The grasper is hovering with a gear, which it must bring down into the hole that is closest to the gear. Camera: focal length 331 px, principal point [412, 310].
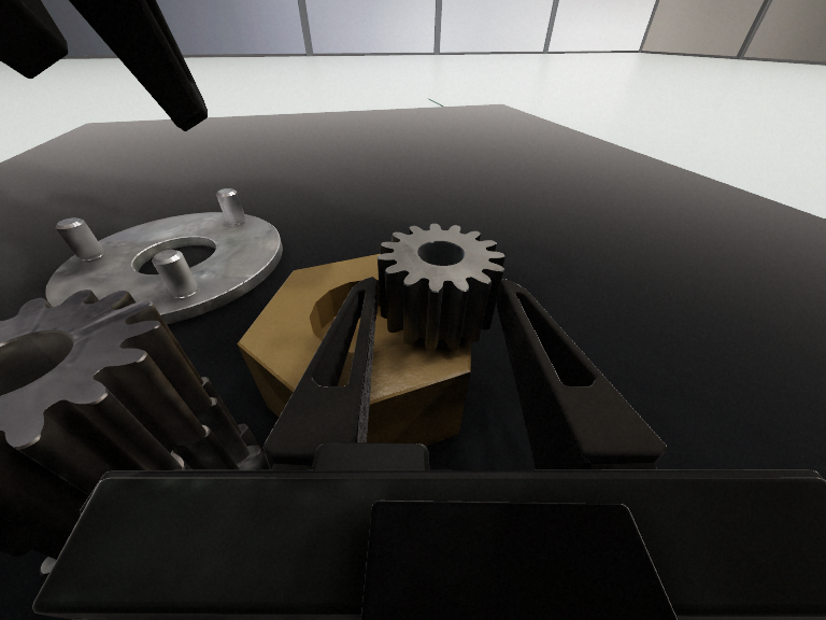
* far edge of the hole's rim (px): [369, 279]
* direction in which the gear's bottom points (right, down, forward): [-0.02, 0.75, 0.66]
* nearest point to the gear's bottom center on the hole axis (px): [365, 302]
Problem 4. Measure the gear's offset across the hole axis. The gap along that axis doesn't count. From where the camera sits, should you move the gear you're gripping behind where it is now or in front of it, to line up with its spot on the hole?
Behind
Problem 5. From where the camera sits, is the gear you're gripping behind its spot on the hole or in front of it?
In front
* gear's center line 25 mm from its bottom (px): [441, 253]
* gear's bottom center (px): [436, 310]
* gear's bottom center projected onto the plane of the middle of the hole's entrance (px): [435, 319]
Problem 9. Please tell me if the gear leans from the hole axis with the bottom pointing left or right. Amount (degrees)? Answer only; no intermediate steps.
left, 1°
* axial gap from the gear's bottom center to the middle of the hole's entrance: 4.7 mm
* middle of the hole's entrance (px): [366, 311]
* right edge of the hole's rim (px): [422, 309]
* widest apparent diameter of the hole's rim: 112 px
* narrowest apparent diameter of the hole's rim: 72 px
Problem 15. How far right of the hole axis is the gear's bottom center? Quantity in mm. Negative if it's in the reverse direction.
27.1
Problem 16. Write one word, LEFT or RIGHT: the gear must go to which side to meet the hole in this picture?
LEFT
